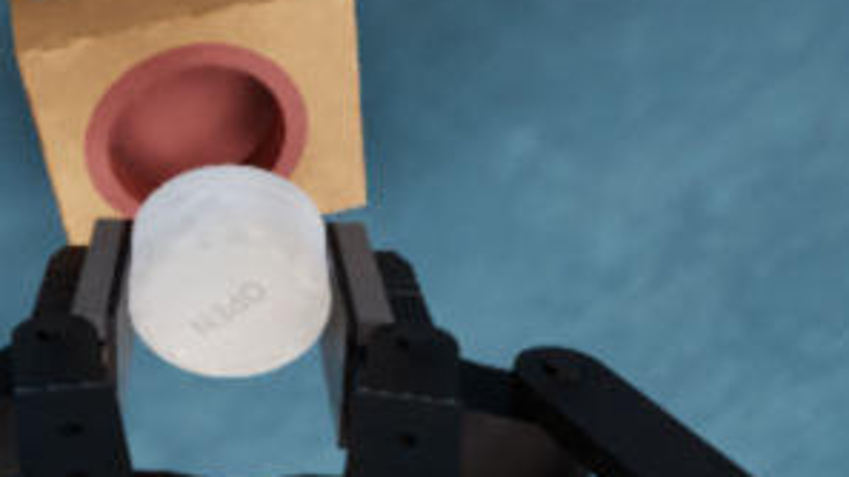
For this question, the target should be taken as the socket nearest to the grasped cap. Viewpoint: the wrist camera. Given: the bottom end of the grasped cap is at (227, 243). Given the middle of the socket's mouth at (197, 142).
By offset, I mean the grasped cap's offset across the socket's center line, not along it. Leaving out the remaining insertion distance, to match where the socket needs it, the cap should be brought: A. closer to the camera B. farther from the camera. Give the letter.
A

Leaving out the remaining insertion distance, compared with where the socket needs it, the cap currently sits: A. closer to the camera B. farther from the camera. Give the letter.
B

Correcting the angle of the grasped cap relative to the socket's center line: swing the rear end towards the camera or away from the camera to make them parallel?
Away

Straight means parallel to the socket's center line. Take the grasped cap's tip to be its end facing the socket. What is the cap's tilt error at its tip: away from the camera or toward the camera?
The tip is off by 3.5° away from the camera.

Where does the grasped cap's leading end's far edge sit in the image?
(249, 312)

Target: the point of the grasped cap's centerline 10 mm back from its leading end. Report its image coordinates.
(228, 281)

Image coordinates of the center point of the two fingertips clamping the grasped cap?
(227, 285)

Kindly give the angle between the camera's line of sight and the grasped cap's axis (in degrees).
39.3

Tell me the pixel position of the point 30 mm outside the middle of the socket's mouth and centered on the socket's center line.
(229, 243)

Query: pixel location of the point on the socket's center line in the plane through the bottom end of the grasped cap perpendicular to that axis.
(225, 231)

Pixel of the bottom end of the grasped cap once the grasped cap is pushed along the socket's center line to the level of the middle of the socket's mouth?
(199, 153)
